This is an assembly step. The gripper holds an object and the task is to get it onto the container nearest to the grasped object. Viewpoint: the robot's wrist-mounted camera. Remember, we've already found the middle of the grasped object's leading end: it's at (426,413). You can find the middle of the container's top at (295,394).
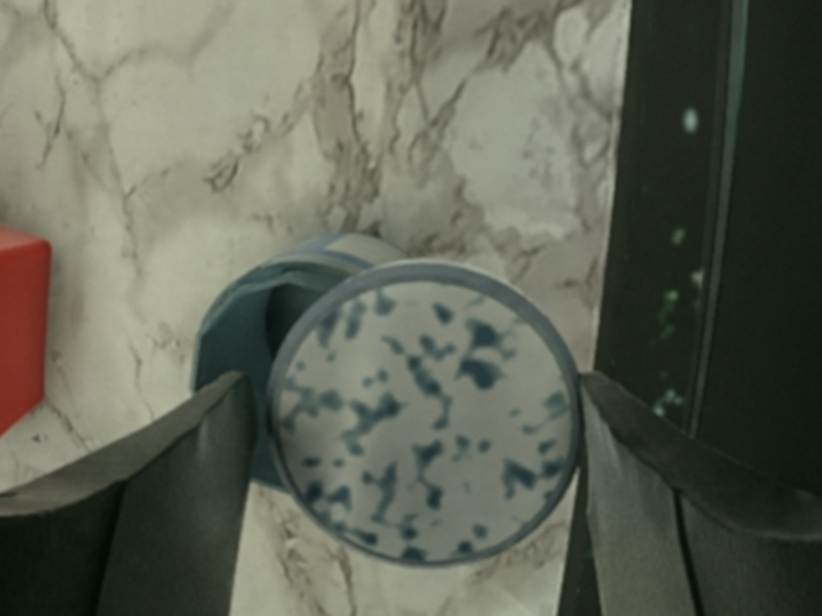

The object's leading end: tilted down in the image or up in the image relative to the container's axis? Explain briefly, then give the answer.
Leading end at (426,413)
10 mm back along its center line: (424,427)
If it were straight, that would be at (419,432)
The difference has a component of 4.3 px up in the image
At about 4.63 px/mm, that's 4.3 / 4.63 = 0.9 mm
Its back end leans asin(0.9 / 10) = 5° that way, so its leading end points down in the image
Answer: down
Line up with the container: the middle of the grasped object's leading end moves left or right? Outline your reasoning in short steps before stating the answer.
Leading end at (426,413), container at (295,394)
Gap along the axis ≈ 18.4 mm
Pushed straight on, it lands at (437,383)
Its miss has a component of 143.3 px right
Scale that way ≈ 4.08 px/mm
Offset = 143.3 / 4.08 = 35.1 mm
Answer: left
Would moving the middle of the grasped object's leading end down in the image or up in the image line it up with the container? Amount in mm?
4.0 mm down
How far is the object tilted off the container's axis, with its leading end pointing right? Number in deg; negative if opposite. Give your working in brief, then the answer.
Leading end at (426,413)
10 mm back along its center line: (424,427)
If it were straight, that would be at (419,432)
The difference has a component of 4.7 px right
At about 5.01 px/mm, that's 4.7 / 5.01 = 0.9 mm
Its back end leans asin(0.9 / 10) = 5° that way, so its leading end points left
Answer: -5
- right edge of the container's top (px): (413,398)
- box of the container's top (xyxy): [189, 276, 413, 499]
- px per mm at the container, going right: 3.9
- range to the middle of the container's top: 18.1 cm
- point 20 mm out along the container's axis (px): (268,425)
